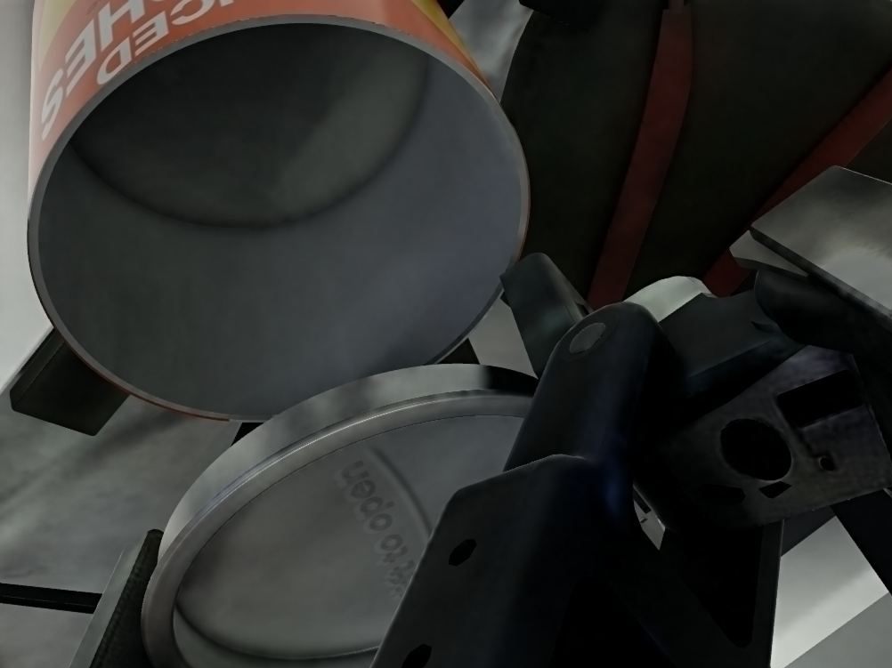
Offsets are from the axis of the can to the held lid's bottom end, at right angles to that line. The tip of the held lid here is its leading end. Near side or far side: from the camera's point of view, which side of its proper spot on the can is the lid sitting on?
Far side

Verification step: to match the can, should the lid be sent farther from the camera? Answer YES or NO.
NO

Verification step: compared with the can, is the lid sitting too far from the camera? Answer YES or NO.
YES

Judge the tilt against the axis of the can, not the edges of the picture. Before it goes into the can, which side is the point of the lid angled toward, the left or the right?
It's angled toward the left.

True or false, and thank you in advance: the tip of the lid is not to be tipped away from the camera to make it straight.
False

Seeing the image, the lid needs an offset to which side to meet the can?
The left

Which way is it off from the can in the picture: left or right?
Right

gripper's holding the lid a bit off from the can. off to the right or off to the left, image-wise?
to the right
